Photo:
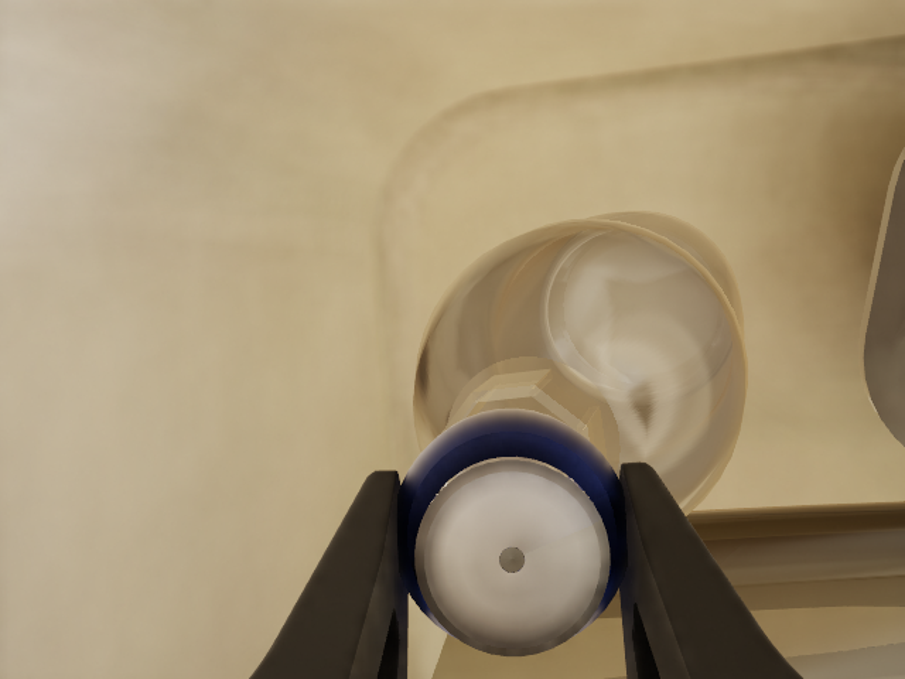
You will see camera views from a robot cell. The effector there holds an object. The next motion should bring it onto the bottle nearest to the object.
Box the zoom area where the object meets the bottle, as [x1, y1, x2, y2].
[220, 179, 720, 679]
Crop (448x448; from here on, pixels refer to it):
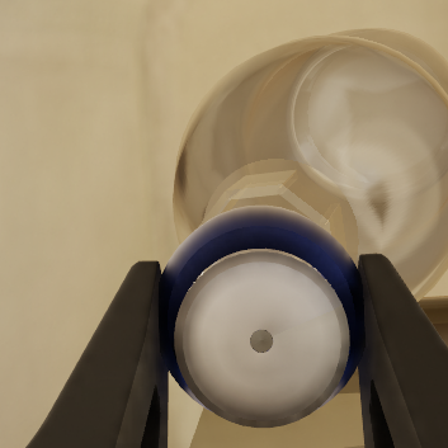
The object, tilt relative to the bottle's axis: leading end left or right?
left
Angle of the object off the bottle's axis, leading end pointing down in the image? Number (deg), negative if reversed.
10
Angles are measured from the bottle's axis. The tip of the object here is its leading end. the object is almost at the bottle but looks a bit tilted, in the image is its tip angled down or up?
its tip is angled down.
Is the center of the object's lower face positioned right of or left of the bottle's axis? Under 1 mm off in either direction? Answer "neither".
neither
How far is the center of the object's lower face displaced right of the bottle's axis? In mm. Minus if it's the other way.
0.4
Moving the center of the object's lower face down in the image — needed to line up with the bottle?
no
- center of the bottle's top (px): (263, 256)
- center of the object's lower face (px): (260, 301)
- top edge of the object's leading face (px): (261, 205)
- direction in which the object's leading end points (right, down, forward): [0.05, 0.04, 1.00]
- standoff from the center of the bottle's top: 4.0 mm
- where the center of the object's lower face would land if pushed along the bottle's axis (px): (266, 293)
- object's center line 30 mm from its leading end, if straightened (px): (201, 387)
